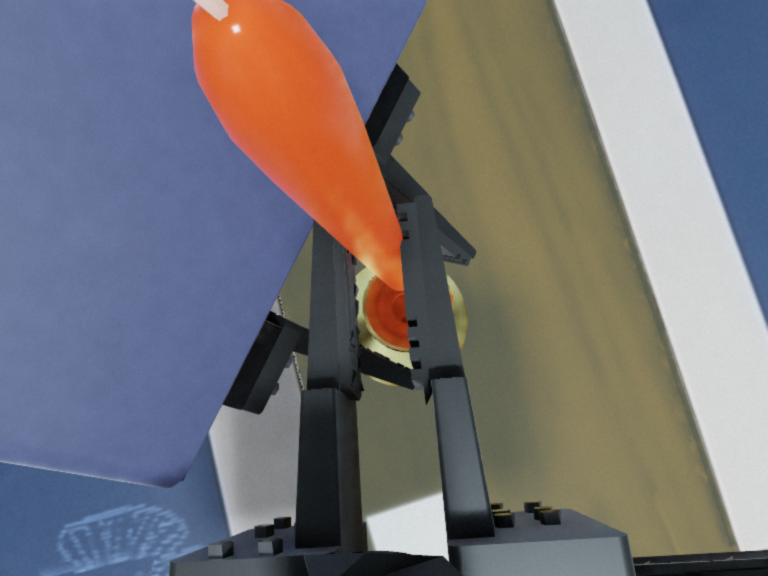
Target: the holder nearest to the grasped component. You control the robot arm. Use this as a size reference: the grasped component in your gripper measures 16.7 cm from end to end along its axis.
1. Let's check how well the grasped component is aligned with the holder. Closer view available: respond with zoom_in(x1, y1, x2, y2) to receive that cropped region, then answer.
zoom_in(290, 130, 520, 360)
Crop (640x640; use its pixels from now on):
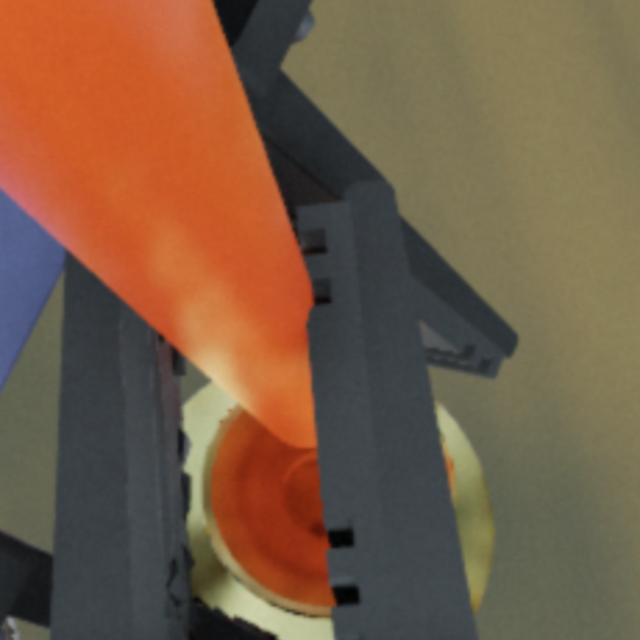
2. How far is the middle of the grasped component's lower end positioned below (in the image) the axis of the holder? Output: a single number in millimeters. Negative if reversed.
-10.7
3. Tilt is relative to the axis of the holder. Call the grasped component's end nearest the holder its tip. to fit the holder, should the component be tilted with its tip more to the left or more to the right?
left
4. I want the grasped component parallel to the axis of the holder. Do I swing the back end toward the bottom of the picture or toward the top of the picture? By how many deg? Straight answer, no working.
4.6 degrees up
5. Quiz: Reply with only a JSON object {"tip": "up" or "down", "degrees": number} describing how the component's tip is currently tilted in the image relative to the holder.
{"tip": "up", "degrees": 4.6}
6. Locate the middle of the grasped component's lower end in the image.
(306, 405)
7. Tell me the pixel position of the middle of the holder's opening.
(328, 488)
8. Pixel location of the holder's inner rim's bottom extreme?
(328, 602)
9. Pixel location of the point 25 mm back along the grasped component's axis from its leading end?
(293, 386)
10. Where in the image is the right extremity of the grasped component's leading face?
(349, 405)
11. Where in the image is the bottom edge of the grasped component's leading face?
(306, 448)
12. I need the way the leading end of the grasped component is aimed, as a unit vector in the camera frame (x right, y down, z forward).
[0.09, 0.06, 0.99]
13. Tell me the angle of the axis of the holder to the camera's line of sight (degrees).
6.8
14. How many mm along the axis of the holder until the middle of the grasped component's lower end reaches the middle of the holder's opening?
Hard to tell from nearly end-on: roughly 0 to 16 mm. A side view would settle it.
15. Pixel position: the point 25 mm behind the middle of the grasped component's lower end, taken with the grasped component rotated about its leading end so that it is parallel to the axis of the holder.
(312, 369)
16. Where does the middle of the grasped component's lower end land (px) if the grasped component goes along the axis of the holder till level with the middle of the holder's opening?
(305, 411)
